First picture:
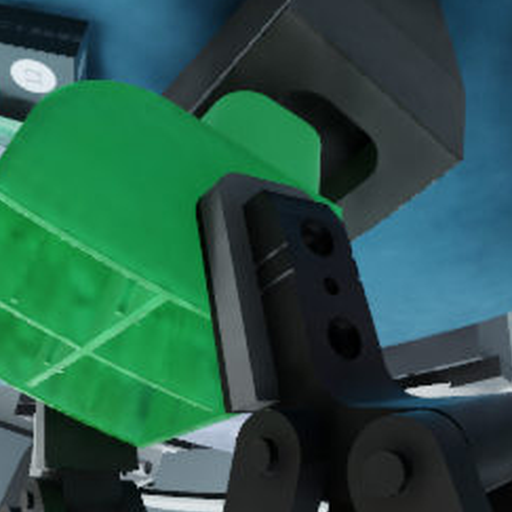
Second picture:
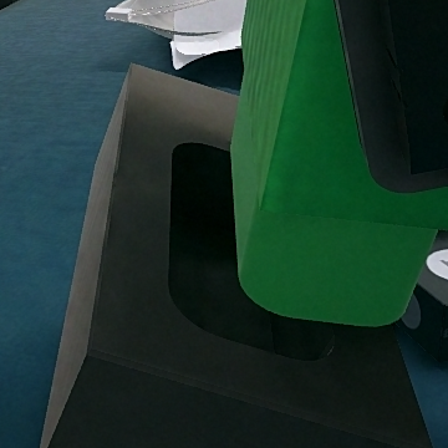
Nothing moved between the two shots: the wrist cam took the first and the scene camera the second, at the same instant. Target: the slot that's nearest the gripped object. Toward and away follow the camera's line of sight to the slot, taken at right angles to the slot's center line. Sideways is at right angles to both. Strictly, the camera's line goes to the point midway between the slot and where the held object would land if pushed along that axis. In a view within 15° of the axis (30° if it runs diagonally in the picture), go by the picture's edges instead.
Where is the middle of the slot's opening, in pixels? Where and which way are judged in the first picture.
(268,187)
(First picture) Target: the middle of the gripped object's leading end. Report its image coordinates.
(214,181)
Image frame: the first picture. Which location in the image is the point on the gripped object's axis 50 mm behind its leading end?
(169,352)
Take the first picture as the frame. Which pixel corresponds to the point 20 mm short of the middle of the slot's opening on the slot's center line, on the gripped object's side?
(241,237)
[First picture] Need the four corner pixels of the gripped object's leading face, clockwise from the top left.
(238,76), (336,141), (195,258), (113,210)
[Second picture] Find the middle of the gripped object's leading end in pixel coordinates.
(306,213)
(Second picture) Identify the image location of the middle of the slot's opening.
(243,233)
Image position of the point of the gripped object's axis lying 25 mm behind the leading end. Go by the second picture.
(336,100)
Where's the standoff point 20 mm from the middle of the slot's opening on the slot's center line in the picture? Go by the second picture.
(288,147)
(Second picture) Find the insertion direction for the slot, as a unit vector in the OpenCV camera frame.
[-0.26, 0.79, 0.56]
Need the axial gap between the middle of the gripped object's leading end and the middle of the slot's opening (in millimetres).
5 mm
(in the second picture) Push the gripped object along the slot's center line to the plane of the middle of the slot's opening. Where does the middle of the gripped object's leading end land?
(295,231)
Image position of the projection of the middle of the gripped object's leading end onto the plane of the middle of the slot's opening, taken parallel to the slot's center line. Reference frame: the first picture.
(221,170)
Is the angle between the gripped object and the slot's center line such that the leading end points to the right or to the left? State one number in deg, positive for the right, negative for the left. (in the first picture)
-14
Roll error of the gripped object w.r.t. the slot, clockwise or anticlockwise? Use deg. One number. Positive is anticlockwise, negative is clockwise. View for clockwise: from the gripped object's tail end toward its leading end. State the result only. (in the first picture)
0
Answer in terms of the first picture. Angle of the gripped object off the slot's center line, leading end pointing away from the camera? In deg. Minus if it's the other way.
-1
